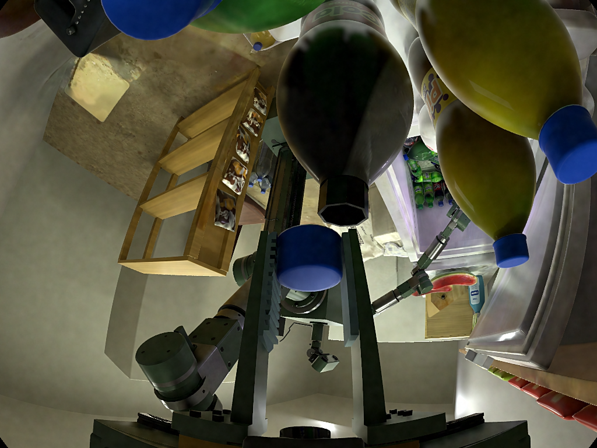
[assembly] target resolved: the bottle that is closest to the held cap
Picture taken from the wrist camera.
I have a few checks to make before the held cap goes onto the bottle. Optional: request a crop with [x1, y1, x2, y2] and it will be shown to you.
[210, 140, 400, 330]
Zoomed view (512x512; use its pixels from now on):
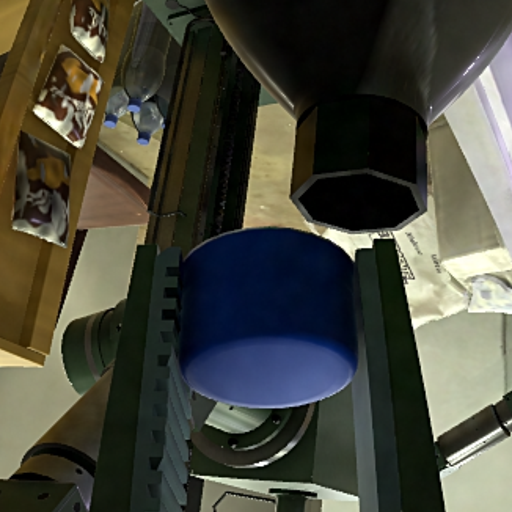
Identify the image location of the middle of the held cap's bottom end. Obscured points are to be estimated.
[267, 281]
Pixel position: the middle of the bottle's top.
[359, 204]
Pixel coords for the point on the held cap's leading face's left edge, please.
[177, 282]
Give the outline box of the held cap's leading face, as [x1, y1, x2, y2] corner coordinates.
[177, 226, 356, 326]
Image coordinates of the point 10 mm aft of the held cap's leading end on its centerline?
[267, 331]
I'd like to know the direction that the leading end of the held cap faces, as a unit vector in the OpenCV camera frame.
[0.01, -0.79, 0.62]
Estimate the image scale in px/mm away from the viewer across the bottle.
2.6
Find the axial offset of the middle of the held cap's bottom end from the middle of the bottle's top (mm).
15.5
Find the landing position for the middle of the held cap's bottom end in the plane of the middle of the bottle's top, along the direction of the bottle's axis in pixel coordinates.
[275, 204]
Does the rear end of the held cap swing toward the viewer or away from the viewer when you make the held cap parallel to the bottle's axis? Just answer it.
away
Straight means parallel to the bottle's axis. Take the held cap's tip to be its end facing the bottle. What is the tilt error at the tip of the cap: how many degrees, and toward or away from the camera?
12° away from the camera
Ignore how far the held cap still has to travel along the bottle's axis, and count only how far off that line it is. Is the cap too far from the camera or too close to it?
Too far from the camera, by 2.3 mm.
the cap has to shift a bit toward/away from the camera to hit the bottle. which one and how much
toward, 2.3 mm
